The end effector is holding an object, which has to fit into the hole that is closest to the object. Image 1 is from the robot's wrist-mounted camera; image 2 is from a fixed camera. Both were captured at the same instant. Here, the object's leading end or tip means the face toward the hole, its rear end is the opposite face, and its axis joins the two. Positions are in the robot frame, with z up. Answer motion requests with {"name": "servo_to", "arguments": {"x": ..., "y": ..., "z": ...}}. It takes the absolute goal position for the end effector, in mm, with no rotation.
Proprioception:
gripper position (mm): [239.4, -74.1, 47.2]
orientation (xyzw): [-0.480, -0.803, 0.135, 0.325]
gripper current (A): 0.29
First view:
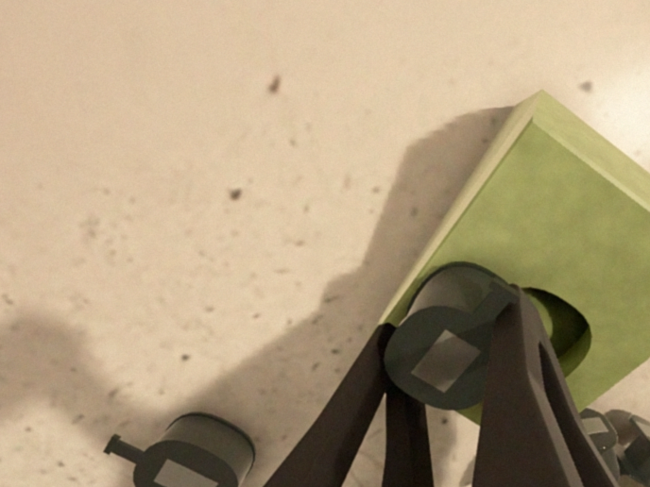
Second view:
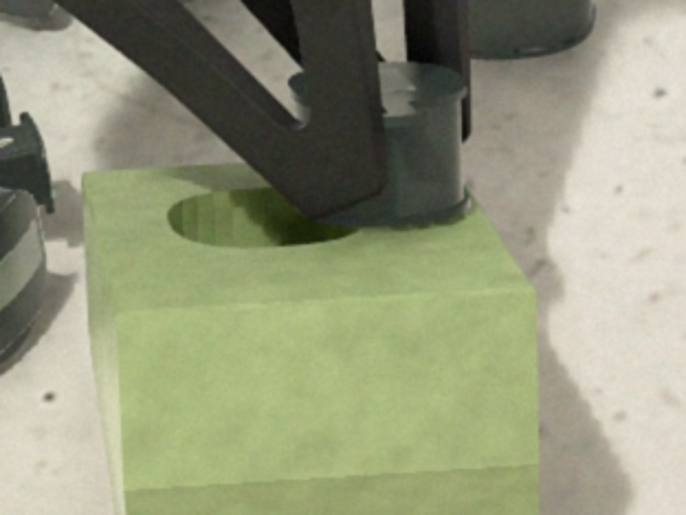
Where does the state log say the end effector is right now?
[239.4, -74.1, 47.2]
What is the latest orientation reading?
[-0.480, -0.803, 0.135, 0.325]
